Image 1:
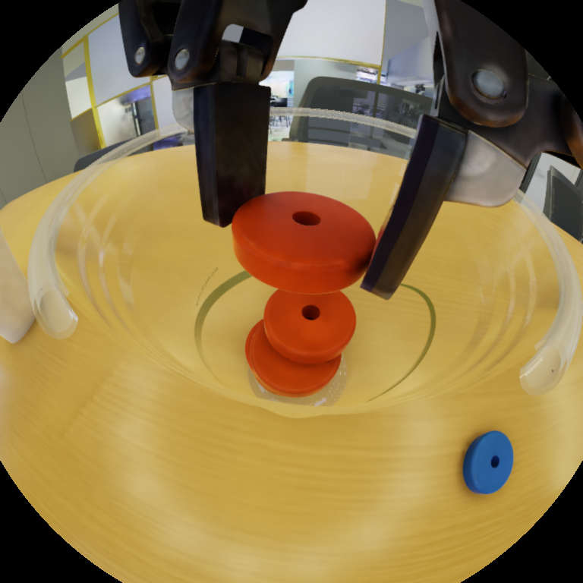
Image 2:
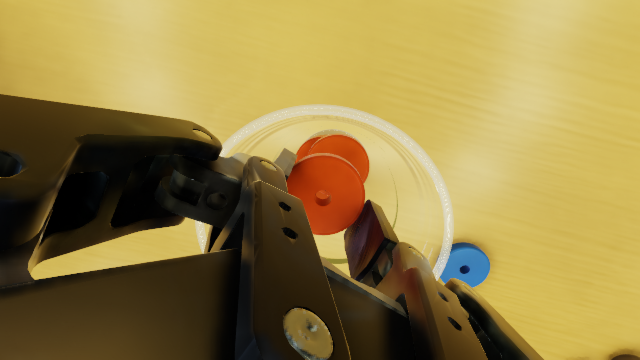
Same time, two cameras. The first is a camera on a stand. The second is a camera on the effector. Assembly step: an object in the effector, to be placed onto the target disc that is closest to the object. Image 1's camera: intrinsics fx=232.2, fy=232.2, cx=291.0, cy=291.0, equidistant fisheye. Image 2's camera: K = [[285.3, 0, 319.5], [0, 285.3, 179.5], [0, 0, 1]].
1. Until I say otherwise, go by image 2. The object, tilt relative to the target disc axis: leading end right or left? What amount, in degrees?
Left, 4°
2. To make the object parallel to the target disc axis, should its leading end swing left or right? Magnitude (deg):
Right, 4°
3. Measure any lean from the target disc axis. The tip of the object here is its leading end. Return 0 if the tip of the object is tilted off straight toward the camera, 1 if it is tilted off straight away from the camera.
1
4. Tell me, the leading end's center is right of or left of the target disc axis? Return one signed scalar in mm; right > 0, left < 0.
-5
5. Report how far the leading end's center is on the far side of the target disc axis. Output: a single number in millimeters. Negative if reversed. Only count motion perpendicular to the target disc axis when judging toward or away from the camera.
3
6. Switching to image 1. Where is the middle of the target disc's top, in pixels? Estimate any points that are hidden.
(311, 312)
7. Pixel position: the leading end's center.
(301, 246)
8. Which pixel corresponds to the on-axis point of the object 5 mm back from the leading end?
(304, 231)
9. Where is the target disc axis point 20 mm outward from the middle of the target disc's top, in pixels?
(316, 276)
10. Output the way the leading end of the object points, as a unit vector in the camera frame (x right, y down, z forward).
[-0.10, 0.67, 0.73]
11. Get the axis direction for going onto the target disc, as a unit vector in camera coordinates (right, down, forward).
[-0.02, 0.66, 0.76]
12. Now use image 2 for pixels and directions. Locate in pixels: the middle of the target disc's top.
(337, 167)
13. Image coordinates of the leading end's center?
(322, 191)
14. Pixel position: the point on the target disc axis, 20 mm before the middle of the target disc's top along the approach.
(336, 178)
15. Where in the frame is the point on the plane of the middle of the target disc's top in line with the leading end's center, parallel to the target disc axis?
(327, 171)
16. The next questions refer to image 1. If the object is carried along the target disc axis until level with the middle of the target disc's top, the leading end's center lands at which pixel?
(296, 317)
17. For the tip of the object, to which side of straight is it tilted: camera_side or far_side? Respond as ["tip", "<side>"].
["tip", "camera_side"]
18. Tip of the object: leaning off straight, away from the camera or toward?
Toward
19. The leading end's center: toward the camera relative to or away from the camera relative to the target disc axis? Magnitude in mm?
Toward, 3 mm
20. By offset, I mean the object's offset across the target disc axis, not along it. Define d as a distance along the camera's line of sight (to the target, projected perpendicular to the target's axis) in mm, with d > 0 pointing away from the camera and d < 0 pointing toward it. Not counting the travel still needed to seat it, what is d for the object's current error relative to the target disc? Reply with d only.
-3
